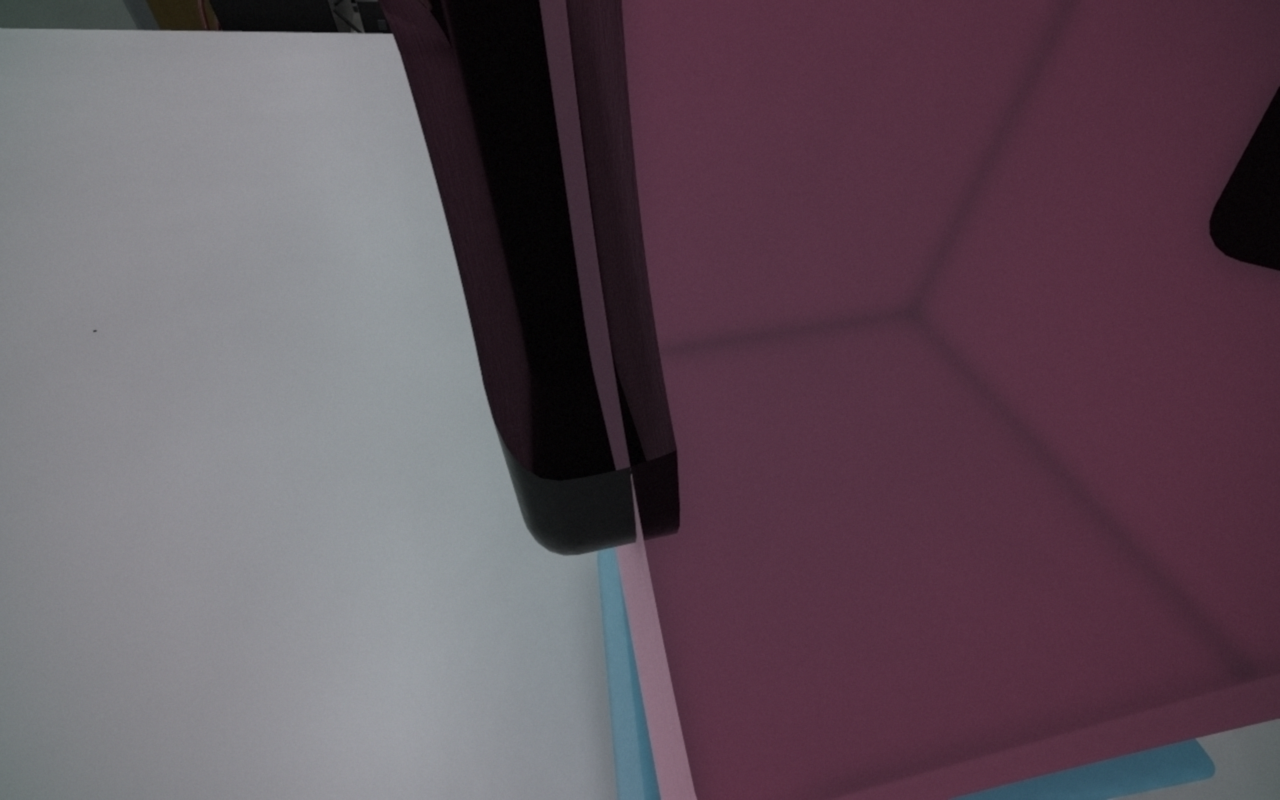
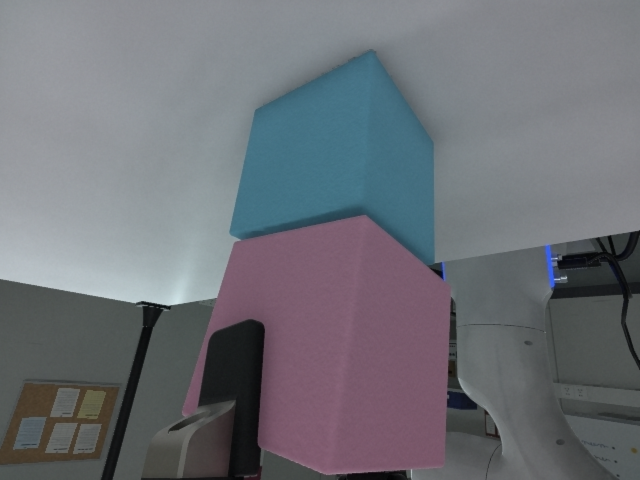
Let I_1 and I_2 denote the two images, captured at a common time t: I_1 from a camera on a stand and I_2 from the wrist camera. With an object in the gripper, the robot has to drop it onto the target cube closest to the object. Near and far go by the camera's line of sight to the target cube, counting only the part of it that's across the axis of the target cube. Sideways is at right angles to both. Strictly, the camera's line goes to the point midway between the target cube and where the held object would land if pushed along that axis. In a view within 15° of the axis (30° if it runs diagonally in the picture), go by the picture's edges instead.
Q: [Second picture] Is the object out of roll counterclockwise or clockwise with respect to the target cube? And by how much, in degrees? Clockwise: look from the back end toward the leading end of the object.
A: 4° counterclockwise
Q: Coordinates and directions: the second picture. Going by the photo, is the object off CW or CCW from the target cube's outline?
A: It's off 4° CCW.
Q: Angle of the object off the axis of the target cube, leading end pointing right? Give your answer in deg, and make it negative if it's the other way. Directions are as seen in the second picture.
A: 4
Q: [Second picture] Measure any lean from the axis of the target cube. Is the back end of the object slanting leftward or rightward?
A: It slants leftward.
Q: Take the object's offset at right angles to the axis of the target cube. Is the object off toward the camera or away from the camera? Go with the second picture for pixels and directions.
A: toward the camera
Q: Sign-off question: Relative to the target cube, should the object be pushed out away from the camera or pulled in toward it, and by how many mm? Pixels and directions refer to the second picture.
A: Out away from the camera, 3 mm
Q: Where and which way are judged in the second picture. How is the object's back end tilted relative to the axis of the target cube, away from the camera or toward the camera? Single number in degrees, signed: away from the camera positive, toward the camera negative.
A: -3
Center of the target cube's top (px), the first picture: (838, 536)
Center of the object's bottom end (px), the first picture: (834, 482)
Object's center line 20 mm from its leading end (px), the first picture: (889, 378)
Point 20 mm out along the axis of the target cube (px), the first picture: (905, 443)
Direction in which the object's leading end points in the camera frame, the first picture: [0.02, 0.67, 0.75]
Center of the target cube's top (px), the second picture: (334, 250)
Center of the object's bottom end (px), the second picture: (342, 262)
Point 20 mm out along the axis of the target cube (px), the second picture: (329, 300)
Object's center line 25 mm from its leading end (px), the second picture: (331, 328)
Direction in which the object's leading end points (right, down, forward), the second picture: [0.18, -0.90, 0.39]
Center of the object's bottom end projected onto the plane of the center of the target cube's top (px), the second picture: (344, 248)
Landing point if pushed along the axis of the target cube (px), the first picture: (820, 505)
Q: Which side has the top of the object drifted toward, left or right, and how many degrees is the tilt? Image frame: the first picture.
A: Left, 2°
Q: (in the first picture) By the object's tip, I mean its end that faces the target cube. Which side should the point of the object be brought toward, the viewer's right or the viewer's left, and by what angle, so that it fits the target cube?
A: The viewer's left, 2°
